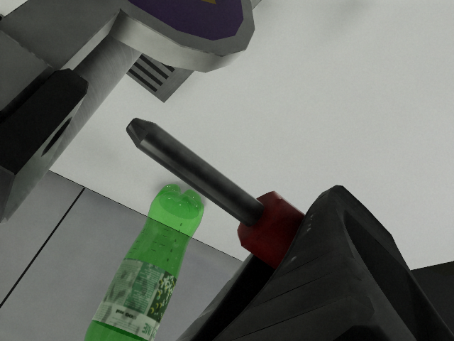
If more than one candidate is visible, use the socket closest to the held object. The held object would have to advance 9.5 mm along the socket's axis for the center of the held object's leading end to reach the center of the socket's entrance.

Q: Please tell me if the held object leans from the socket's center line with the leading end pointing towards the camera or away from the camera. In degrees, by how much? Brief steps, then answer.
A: If it were straight, the held object would be seen about 93° from end-on
It's seen about 86° from end-on
Its back end leans 93 - 86 = 7° towards the camera, so its leading end points away from the camera
So: away, 7 degrees
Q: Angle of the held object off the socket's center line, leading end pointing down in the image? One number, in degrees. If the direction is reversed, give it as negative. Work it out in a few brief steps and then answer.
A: Leading end at (129, 123)
30 mm back along its center line: (242, 205)
If it were straight, that would be at (238, 200)
The difference has a component of 3.4 px down in the image
At about 4.3 px/mm, that's 3.4 / 4.3 = 0.8 mm
Its back end leans asin(0.8 / 30) = 2° that way, so its leading end points up in the image
So: -2
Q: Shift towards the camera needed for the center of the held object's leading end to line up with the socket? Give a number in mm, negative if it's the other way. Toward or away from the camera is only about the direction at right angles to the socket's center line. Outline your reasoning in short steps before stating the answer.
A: Leading end at (129, 123), socket at (55, 135)
Gap along the axis ≈ 9.5 mm
Pushed straight in, it lands at (87, 92)
Its miss has a component of 0.3 px towards the camera
Scale that way ≈ 0.55 px/mm
Offset = 0.3 / 0.55 = 0.5 mm
So: -0.5
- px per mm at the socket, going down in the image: 5.4
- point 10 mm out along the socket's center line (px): (102, 165)
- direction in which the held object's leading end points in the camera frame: [-0.77, -0.58, -0.26]
